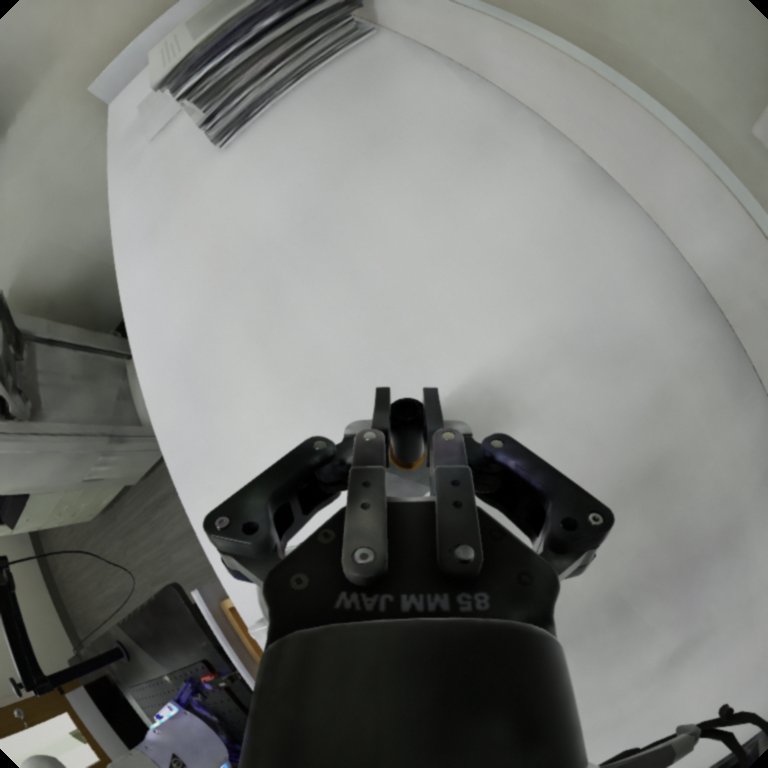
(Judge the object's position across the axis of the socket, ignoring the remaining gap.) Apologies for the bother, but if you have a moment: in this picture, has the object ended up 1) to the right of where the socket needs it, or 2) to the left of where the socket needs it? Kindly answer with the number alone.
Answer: 2

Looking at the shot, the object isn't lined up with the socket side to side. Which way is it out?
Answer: Left

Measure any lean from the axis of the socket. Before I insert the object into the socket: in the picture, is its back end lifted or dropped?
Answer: Lifted

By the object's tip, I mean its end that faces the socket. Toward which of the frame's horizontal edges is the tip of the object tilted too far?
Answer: Toward the bottom edge

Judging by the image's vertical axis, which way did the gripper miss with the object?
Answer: Down

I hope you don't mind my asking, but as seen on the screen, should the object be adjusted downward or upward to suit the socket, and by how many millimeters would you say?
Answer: Upward, 7 mm

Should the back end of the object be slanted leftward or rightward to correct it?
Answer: It should be slanted rightward.

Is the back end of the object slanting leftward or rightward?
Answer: It slants leftward.
